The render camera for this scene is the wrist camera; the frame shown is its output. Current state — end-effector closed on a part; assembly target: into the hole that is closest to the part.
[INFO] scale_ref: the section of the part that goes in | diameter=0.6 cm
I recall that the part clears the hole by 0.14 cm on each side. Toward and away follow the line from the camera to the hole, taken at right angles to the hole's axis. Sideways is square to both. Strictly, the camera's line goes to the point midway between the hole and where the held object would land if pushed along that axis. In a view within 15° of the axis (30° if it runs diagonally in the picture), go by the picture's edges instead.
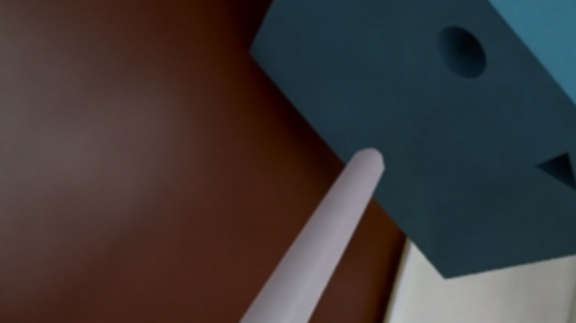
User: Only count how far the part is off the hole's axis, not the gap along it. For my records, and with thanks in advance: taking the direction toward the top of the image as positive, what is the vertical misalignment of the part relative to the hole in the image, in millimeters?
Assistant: -2.6 mm

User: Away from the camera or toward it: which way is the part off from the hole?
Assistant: away

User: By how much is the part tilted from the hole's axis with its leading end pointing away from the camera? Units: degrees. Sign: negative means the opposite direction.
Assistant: 8.9

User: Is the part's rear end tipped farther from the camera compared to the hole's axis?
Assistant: no

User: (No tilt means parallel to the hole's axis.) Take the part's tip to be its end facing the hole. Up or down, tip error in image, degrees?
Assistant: Up 13.7°
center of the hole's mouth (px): (461, 52)
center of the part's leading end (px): (373, 154)
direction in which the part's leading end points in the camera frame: [0.43, -0.71, 0.56]
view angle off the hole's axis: 48.8°
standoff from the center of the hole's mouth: 21.6 mm
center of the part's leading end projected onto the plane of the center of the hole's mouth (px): (465, 71)
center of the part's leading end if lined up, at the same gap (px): (366, 136)
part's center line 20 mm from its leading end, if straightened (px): (265, 252)
